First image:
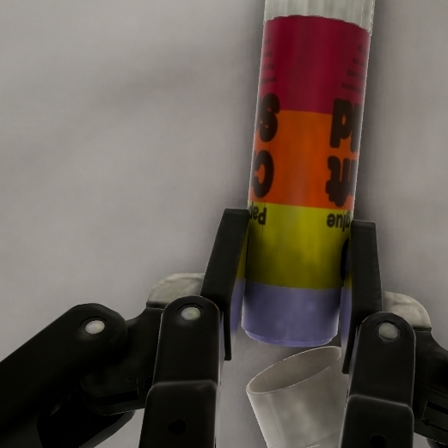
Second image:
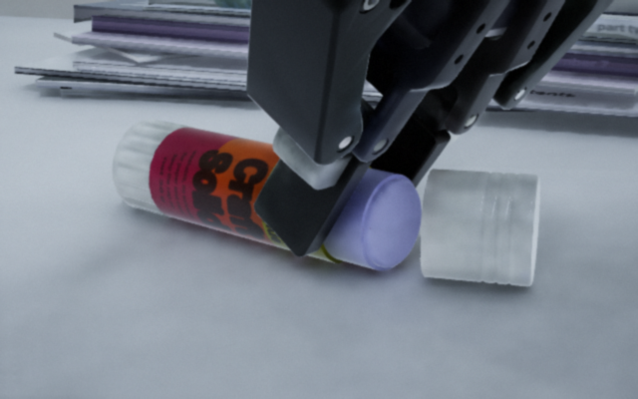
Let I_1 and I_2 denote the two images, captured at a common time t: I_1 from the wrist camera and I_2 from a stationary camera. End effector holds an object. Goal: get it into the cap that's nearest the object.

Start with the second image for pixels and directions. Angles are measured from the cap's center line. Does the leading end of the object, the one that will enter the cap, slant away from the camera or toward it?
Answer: toward
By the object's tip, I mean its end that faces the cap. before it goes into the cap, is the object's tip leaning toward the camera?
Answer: yes
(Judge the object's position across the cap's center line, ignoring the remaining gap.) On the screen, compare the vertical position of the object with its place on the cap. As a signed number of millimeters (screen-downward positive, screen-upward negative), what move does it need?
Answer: -1.0 mm
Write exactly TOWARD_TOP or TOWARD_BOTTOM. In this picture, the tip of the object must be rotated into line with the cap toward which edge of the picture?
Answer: TOWARD_TOP
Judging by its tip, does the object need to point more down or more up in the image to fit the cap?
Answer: up
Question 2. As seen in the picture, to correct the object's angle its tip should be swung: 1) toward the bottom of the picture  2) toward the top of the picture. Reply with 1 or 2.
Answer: 2
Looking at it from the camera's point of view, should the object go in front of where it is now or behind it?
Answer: front
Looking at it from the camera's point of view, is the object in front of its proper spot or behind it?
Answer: behind
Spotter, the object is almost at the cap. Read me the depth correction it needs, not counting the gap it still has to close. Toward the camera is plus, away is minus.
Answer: +2.0 mm
